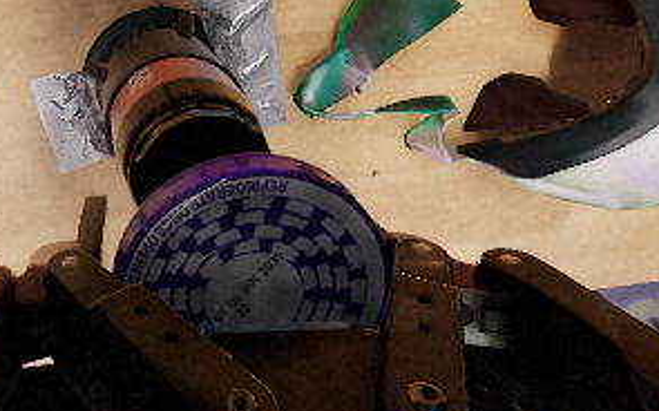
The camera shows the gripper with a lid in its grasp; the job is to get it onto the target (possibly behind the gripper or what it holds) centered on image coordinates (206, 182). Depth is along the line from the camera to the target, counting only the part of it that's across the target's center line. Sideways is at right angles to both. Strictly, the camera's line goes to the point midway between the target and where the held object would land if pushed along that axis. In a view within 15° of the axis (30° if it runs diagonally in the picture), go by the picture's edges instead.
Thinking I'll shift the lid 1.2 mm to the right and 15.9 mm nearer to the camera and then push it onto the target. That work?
No. That move goes the wrong way. Tilt the lid's rear end 6.3° further from the camera, pivoting on its leading end. Move the lid 1.2 mm to the right and 15.9 mm further from the camera. Then guide it straight on.
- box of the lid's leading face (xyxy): [112, 152, 374, 384]
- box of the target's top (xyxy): [135, 115, 275, 241]
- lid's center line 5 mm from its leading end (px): (250, 289)
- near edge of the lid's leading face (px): (193, 164)
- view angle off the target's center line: 31.6°
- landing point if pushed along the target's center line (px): (189, 152)
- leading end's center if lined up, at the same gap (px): (268, 317)
